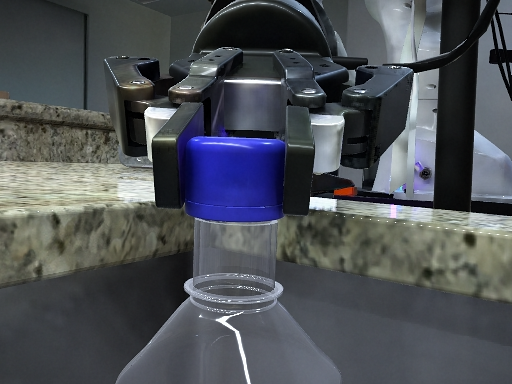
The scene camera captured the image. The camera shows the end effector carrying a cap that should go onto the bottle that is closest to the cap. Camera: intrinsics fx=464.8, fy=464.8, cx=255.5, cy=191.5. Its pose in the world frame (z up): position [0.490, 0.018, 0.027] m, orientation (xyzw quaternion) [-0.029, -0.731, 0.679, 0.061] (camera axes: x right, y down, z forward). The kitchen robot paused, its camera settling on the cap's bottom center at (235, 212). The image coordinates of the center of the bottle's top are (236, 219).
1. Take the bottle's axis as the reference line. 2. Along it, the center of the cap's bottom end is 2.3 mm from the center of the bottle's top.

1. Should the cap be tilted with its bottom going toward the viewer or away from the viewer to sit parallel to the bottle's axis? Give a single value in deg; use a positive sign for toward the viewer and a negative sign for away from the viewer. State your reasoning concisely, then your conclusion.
If it were straight, the cap would be seen about 83° from end-on
It's seen about 80° from end-on
Its rear end leans 83 - 80 = 3° toward the viewer, so its bottom points away from the viewer
Answer: 3

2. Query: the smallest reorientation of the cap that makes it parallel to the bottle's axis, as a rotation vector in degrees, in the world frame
[3, -1, 0]

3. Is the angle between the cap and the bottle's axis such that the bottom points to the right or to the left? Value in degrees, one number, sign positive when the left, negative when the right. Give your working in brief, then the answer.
Bottom at (235, 212)
20 mm back along its center line: (237, 145)
If it were straight, that would be at (238, 145)
The difference has a component of 1.0 px to the left
At about 3.41 px/mm, that's 1.0 / 3.41 = 0.3 mm
Its rear end leans asin(0.3 / 20) = 1° that way, so its bottom points to the right
Answer: -1

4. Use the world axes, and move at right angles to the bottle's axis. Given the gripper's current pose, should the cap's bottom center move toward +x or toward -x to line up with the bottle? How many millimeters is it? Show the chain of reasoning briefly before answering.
Move to the right ≈ 0.4 mm, along [-1.00, 0.09, 0.00]
Move away from the viewer ≈ 2.9 mm, along [-0.09, -1.00, 0.00]
x: 0.4 × -1.0 + 2.9 × -0.09 = -0.7 mm
Answer: 0.7 mm -x

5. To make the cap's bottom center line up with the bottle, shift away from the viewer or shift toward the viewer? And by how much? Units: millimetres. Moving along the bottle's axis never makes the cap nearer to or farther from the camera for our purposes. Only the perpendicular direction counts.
Hard to tell from this view: probably between 3.0 mm toward and 7.0 mm away. I'd look again from closer, or from another side.

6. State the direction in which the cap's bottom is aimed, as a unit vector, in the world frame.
[-0.02, -0.06, -1.00]

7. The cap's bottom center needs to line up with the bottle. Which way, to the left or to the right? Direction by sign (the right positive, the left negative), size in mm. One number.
0.4
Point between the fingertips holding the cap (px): (232, 180)
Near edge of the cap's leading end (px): (235, 222)
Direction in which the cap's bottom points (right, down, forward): [-0.04, 0.99, 0.13]
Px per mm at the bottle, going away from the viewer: 0.4
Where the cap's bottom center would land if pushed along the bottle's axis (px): (235, 220)
